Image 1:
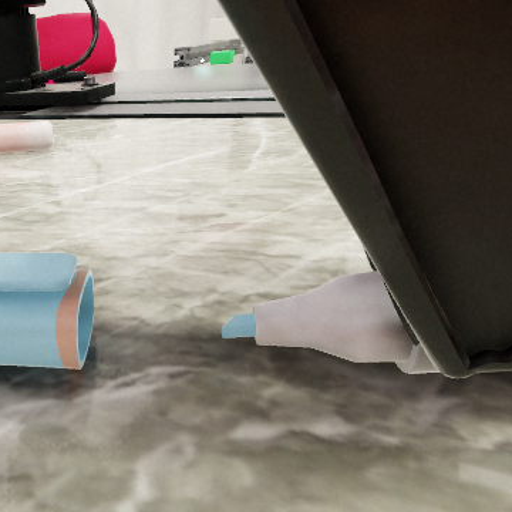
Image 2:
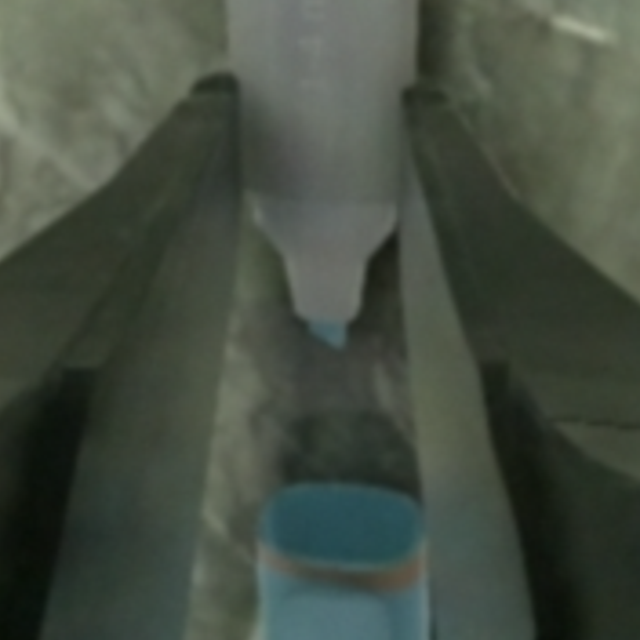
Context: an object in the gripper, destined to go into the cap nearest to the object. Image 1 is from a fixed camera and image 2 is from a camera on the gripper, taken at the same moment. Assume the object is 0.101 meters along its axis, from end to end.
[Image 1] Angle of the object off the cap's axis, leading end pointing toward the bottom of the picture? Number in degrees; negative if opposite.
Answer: 7

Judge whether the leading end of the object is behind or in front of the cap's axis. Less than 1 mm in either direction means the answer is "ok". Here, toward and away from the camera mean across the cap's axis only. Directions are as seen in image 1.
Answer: behind

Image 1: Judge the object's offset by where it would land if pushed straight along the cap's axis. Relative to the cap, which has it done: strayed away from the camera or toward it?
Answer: away

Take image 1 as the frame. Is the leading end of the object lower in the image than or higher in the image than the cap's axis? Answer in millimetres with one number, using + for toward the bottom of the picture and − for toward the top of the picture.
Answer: 2

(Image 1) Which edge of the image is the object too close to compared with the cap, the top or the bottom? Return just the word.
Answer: bottom

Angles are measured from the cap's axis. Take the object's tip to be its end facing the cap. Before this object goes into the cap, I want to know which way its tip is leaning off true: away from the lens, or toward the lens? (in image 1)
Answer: Away from the lens
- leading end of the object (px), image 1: (221, 329)
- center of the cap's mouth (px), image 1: (86, 317)
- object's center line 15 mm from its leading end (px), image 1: (309, 322)
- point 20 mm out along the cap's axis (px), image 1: (191, 319)
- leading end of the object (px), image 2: (333, 342)
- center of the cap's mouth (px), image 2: (341, 524)
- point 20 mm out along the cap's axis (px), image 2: (336, 391)
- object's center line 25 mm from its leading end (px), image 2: (331, 187)
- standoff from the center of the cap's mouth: 26 mm
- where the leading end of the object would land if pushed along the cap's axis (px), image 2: (340, 511)
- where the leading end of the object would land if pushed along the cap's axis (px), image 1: (87, 325)
